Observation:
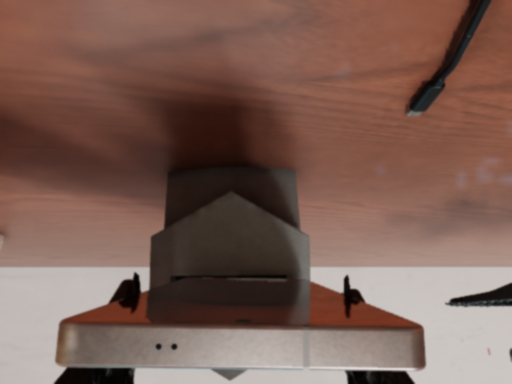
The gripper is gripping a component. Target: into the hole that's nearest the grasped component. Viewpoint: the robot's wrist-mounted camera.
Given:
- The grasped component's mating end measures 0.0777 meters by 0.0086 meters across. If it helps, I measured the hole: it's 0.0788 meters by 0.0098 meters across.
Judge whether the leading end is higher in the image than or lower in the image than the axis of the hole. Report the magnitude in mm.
0 mm

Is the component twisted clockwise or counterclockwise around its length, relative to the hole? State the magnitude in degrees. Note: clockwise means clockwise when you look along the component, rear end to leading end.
clockwise, 1°

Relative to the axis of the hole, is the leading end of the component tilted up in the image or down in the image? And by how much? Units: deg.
down, 3°

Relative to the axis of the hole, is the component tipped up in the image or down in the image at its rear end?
up

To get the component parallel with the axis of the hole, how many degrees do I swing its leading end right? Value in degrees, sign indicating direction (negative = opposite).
0
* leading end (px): (245, 284)
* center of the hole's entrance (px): (230, 283)
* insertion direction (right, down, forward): [-0.03, 0.12, 0.99]
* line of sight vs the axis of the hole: 8°

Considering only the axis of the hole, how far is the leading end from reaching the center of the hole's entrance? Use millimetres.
Can't tell exactly from nearly end-on: roughly 0 to 16 mm. A side view would settle it.
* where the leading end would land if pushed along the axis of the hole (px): (245, 283)
